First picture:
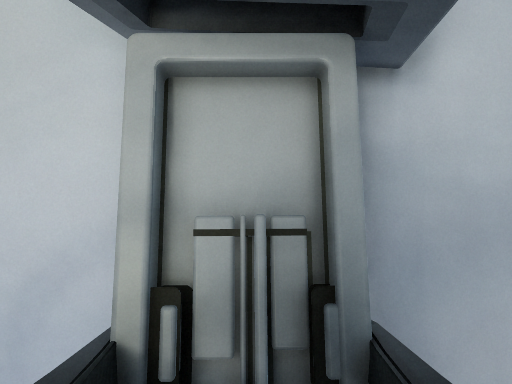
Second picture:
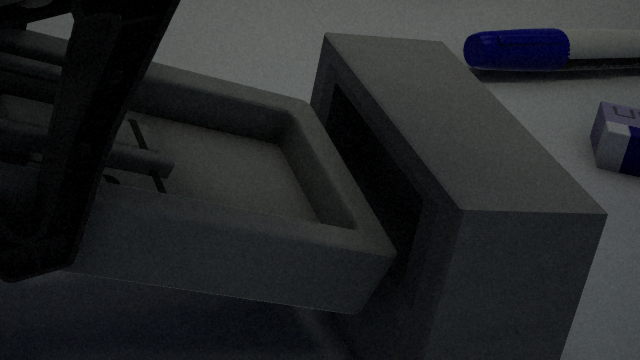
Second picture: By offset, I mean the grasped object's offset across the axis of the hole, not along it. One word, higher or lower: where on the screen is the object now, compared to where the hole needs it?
lower
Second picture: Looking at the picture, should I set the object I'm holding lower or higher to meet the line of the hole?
higher
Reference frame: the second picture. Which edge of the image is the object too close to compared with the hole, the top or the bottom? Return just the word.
bottom
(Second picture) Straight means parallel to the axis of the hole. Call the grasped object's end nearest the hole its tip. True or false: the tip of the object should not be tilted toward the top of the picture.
False
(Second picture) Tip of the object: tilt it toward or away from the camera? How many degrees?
Toward, 14°
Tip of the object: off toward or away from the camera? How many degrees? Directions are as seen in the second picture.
Away, 14°
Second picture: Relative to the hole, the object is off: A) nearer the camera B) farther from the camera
B
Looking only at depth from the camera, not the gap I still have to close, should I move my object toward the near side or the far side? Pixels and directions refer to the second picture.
Toward the near side.
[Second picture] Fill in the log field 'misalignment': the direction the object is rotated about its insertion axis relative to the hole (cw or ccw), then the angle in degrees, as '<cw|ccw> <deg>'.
cw 9
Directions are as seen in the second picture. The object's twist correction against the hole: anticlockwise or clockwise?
The twist correction is anticlockwise.
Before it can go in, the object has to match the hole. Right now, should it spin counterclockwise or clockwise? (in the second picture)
counterclockwise
